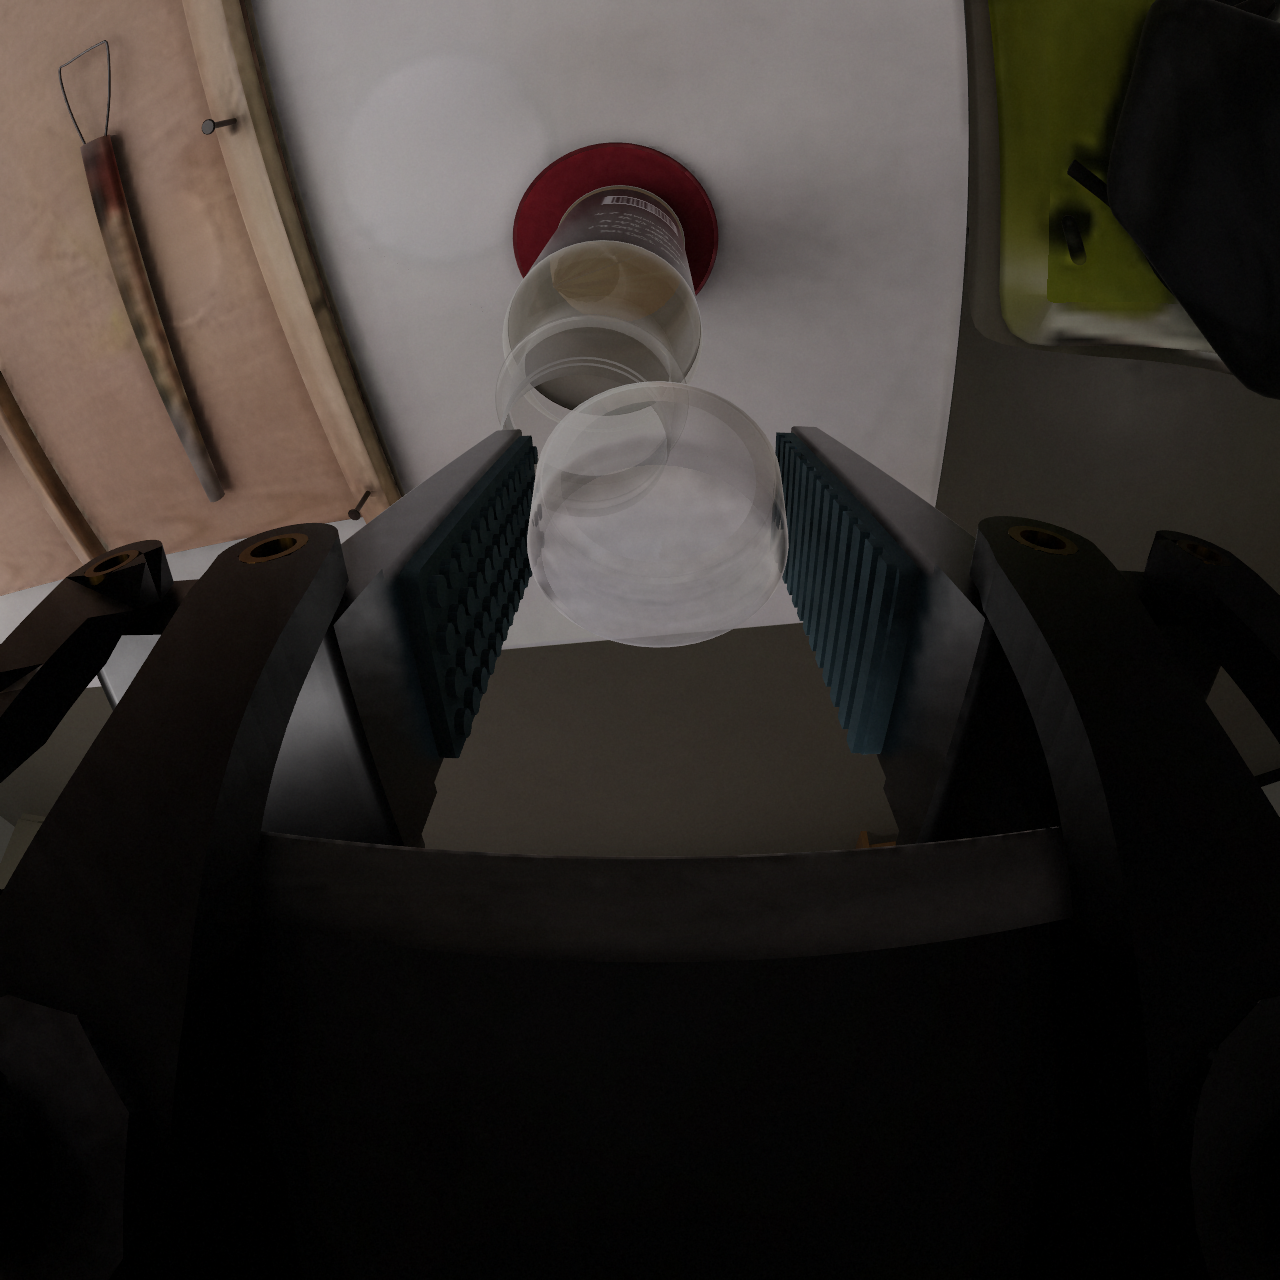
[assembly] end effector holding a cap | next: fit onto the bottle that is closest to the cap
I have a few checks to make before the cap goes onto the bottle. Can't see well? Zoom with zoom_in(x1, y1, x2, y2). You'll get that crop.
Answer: zoom_in(370, 230, 850, 710)
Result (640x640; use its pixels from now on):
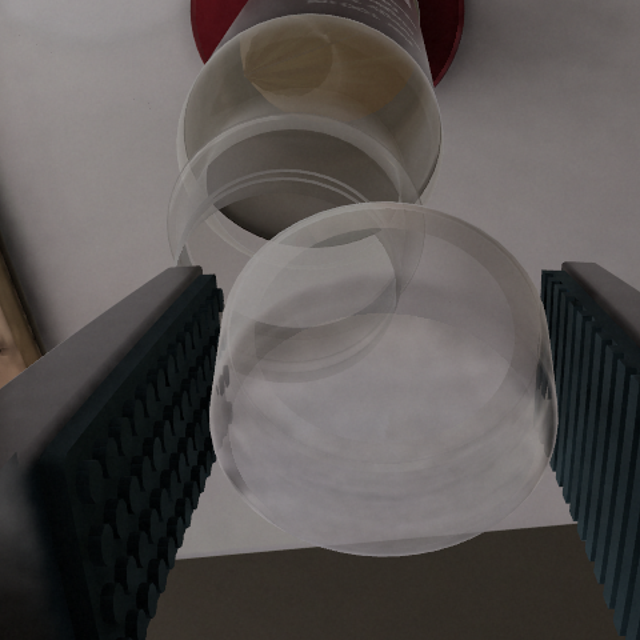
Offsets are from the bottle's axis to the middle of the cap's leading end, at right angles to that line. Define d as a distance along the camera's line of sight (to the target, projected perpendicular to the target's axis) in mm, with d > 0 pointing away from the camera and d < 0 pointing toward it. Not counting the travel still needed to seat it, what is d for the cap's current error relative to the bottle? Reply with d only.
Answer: -1.3
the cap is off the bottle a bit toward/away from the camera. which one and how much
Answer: toward, 1.3 mm
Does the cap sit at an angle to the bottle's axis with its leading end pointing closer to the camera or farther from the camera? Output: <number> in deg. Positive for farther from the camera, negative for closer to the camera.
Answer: 0
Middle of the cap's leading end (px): (384, 344)
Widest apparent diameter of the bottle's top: 228 px
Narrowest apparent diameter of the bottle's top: 193 px
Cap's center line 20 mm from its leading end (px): (383, 443)
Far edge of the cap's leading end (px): (370, 464)
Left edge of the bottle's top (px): (172, 278)
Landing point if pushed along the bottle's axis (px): (383, 282)
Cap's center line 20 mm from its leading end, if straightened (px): (386, 444)
